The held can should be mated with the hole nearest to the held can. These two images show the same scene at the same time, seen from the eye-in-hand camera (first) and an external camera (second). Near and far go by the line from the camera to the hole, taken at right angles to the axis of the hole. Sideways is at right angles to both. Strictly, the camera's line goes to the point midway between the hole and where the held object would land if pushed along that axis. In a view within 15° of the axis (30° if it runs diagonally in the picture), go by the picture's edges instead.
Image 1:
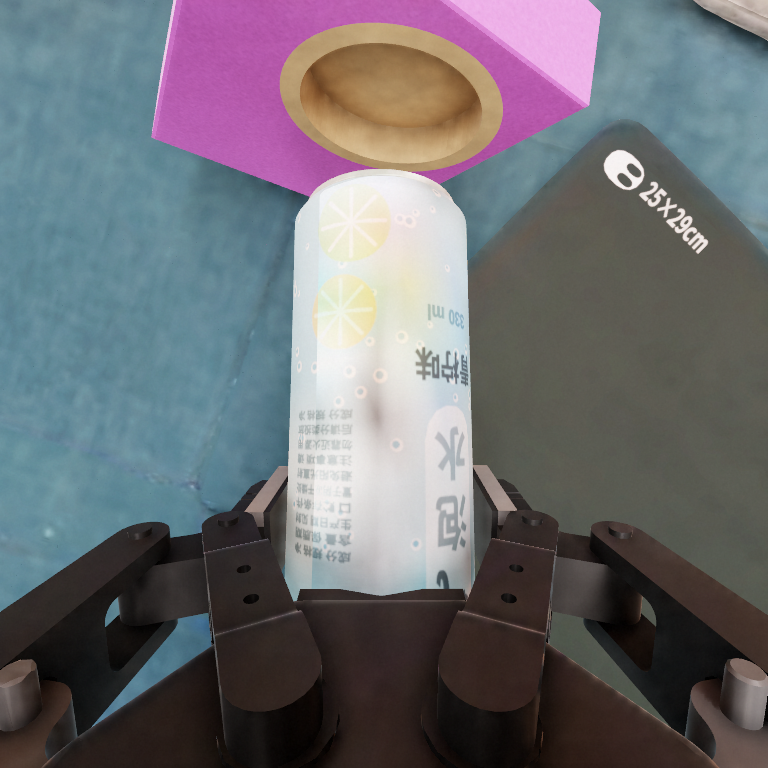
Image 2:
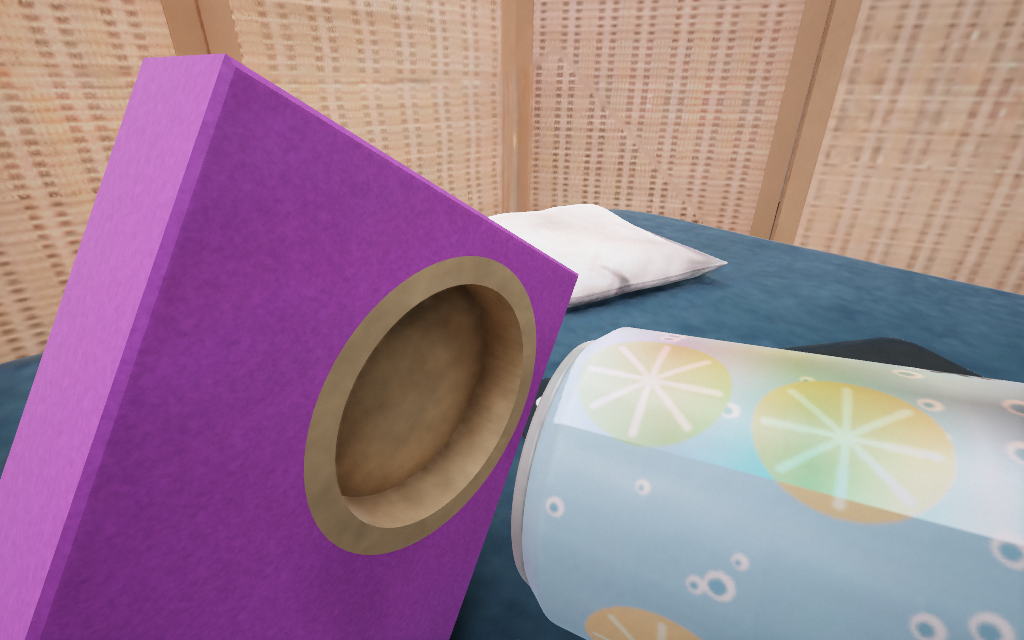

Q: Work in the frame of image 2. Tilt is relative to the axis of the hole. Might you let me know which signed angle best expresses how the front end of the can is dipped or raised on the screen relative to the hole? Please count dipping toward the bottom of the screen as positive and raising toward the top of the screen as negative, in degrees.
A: +9°
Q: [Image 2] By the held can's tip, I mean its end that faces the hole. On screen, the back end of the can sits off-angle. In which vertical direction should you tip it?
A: Down
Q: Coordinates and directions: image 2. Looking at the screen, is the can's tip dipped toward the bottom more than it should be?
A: Yes
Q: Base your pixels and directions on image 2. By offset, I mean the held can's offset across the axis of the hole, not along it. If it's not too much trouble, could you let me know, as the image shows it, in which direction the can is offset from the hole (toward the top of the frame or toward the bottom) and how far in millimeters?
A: Toward the top of the frame, 3 mm
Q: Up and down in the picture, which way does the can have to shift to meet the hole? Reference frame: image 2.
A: Down
